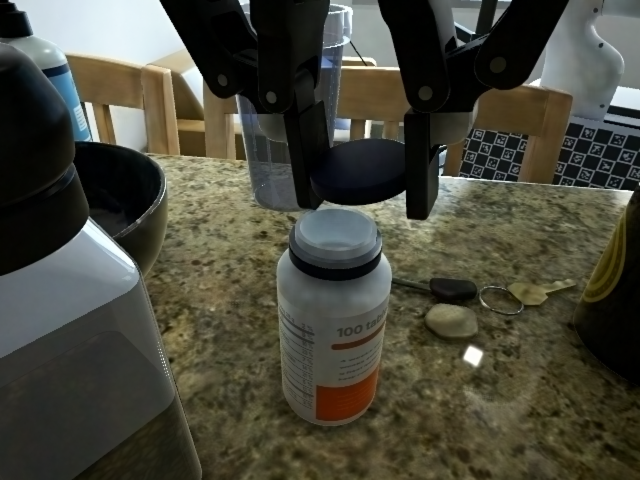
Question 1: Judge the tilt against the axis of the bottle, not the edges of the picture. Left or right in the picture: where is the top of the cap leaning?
Left

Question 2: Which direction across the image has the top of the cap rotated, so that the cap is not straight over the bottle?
Left

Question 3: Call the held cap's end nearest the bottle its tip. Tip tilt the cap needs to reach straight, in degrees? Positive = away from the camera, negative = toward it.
-5°

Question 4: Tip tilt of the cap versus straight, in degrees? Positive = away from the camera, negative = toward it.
+5°

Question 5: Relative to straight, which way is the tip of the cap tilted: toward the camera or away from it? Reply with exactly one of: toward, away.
away

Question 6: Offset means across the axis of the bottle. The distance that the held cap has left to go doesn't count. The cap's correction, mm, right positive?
-9.2 mm

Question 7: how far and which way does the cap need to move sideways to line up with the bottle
9.2 mm left

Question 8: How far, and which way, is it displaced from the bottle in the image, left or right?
9.2 mm right
